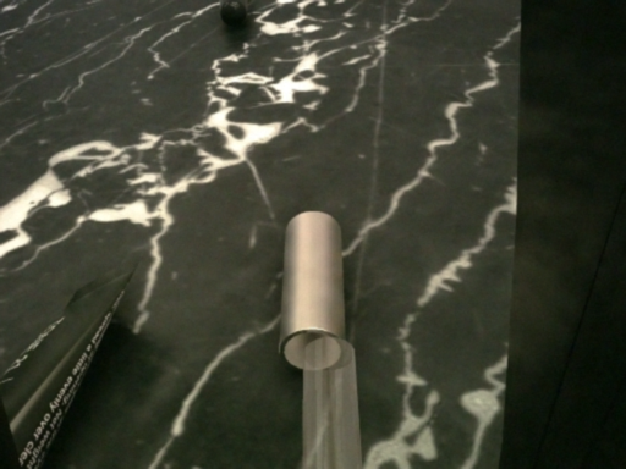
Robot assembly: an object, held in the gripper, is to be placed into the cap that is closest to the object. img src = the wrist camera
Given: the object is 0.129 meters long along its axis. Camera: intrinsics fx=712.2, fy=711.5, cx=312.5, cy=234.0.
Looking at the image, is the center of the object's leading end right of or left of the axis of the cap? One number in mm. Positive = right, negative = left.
3.4
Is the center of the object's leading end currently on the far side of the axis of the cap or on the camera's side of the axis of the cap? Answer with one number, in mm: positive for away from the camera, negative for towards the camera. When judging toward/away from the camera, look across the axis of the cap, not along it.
-2.5
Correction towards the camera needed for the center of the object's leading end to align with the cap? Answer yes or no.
no
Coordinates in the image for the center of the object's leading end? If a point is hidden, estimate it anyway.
[329, 353]
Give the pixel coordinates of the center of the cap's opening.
[312, 351]
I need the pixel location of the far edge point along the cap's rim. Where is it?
[312, 370]
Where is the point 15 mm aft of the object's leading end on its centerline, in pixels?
[330, 416]
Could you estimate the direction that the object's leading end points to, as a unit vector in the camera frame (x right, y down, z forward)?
[0.00, -0.66, 0.76]
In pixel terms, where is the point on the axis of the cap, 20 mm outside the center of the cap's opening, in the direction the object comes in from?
[311, 433]
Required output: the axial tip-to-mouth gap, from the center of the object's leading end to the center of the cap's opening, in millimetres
2.7
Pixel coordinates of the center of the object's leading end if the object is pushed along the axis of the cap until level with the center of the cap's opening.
[328, 343]
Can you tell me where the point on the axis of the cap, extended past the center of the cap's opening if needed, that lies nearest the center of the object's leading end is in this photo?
[312, 361]
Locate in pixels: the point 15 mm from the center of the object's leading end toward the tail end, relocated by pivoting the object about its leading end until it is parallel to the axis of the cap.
[330, 415]
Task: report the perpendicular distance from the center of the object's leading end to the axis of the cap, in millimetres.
4.2
